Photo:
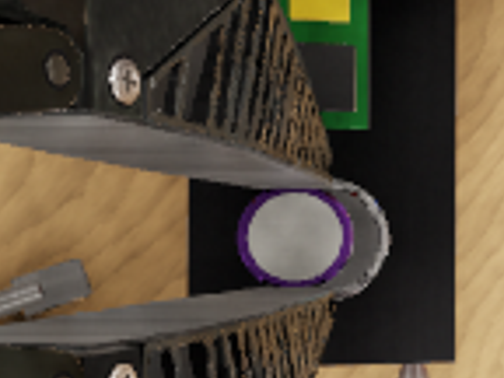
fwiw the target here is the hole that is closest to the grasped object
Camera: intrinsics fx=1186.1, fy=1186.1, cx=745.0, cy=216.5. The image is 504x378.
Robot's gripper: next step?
Move the grasped object 3 mm right and 1 mm down in the image. Then slide it straight in.
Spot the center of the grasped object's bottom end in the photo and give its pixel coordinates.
x=299, y=237
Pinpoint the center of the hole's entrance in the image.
x=322, y=239
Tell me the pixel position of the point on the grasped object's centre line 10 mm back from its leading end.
x=295, y=236
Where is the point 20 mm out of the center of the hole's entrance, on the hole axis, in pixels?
x=313, y=241
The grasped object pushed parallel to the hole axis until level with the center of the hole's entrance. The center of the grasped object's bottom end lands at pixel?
x=305, y=236
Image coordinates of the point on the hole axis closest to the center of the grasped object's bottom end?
x=317, y=240
